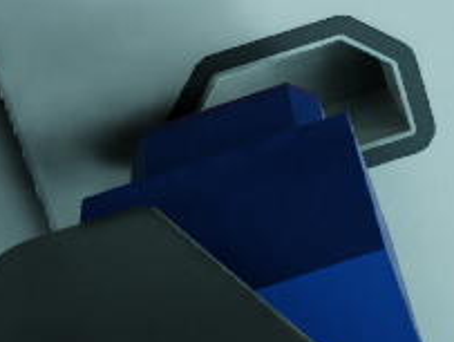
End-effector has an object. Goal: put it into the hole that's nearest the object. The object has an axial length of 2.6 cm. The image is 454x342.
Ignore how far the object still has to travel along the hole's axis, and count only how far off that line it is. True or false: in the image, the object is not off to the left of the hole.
False
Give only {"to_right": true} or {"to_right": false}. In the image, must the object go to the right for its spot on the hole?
{"to_right": true}
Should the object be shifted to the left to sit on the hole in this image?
No
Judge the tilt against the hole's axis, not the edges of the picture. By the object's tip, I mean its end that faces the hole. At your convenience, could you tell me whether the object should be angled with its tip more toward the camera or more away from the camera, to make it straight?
Away
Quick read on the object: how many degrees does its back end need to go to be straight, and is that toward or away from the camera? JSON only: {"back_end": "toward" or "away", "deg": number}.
{"back_end": "toward", "deg": 11.4}
